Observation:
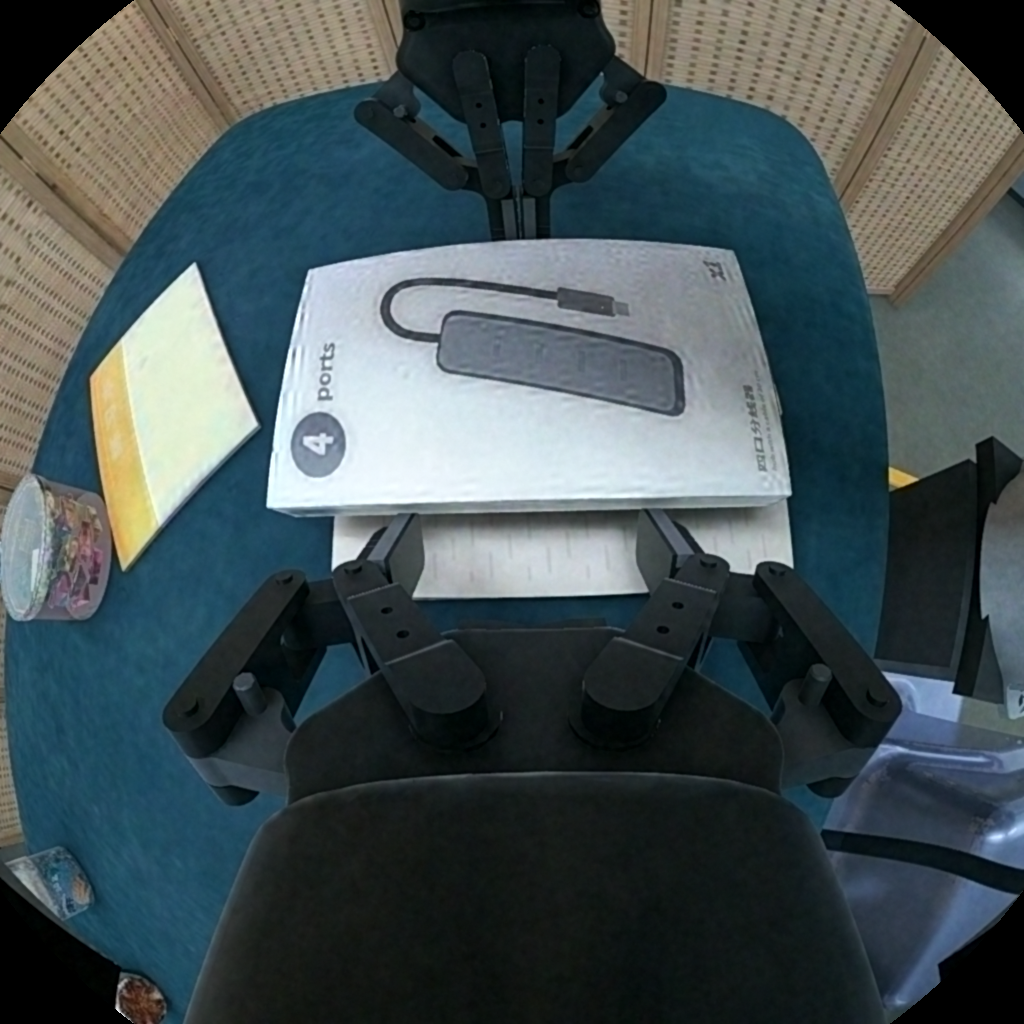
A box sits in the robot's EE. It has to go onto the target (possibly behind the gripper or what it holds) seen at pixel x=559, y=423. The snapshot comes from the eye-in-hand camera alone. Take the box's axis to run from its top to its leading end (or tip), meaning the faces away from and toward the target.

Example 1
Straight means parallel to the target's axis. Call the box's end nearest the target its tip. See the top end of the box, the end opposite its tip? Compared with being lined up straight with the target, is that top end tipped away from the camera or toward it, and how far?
Toward the camera, 2.0 degrees.

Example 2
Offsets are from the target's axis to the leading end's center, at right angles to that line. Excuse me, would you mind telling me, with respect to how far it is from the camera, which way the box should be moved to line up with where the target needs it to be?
Nearer the camera

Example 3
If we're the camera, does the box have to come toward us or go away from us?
toward us

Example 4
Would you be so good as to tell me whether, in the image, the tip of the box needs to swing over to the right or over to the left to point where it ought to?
It needs to swing 1.6° over to the right.

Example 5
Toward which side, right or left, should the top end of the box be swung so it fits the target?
left

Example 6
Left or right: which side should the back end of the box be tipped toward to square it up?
Left

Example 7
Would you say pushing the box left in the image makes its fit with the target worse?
Yes

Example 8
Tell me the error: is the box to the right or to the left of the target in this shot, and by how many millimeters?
To the left, 11 millimeters
